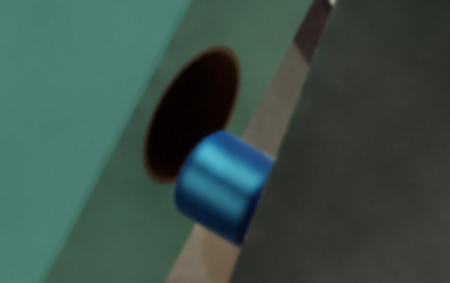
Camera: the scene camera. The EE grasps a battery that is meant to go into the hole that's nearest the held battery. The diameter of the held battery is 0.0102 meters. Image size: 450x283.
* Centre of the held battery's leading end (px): (200, 170)
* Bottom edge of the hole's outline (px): (157, 177)
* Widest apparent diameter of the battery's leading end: 94 px
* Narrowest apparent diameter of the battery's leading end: 43 px
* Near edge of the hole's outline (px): (163, 97)
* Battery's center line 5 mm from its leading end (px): (236, 191)
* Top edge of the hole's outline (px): (227, 53)
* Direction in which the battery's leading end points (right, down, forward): [-0.80, -0.48, 0.36]
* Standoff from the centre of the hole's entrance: 8.4 mm
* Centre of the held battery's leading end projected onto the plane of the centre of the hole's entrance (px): (141, 136)
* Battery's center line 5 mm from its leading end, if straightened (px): (236, 190)

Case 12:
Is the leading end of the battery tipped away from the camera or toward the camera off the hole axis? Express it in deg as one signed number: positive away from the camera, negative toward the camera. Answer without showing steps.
0

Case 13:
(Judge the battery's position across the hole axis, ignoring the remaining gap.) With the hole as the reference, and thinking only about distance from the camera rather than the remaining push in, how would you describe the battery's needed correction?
Further from the camera

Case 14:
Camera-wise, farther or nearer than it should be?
Nearer

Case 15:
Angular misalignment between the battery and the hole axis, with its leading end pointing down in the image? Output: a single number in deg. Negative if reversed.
-1
